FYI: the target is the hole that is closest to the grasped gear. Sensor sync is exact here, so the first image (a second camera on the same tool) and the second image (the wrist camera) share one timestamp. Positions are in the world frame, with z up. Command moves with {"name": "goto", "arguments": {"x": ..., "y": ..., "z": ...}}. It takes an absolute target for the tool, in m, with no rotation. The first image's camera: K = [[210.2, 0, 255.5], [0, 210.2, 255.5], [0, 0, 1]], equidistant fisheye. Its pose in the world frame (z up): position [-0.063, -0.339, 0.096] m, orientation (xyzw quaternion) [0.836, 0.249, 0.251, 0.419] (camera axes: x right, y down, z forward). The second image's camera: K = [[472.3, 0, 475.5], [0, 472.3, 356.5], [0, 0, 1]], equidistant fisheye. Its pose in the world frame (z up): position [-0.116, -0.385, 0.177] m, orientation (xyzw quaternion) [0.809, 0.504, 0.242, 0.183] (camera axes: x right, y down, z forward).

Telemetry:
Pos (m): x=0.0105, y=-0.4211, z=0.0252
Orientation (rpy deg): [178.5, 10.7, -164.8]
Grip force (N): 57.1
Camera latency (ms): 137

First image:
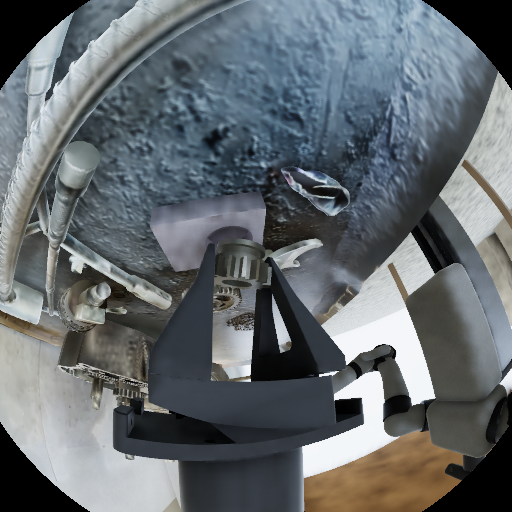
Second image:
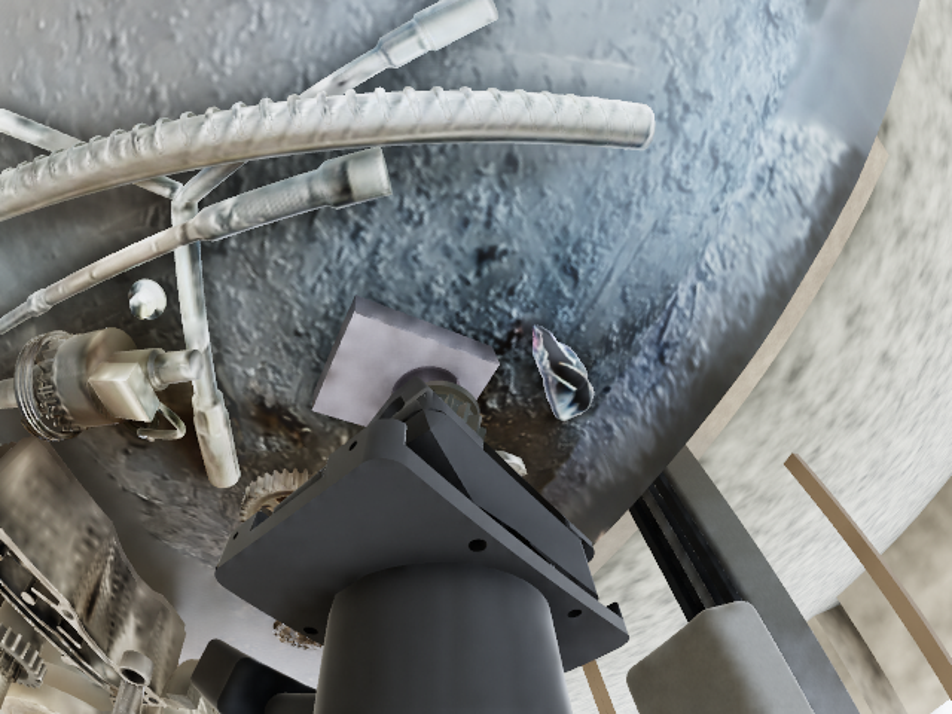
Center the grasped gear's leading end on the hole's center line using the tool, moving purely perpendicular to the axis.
{"name": "goto", "arguments": {"x": 0.0066, "y": -0.4268, "z": 0.0252}}
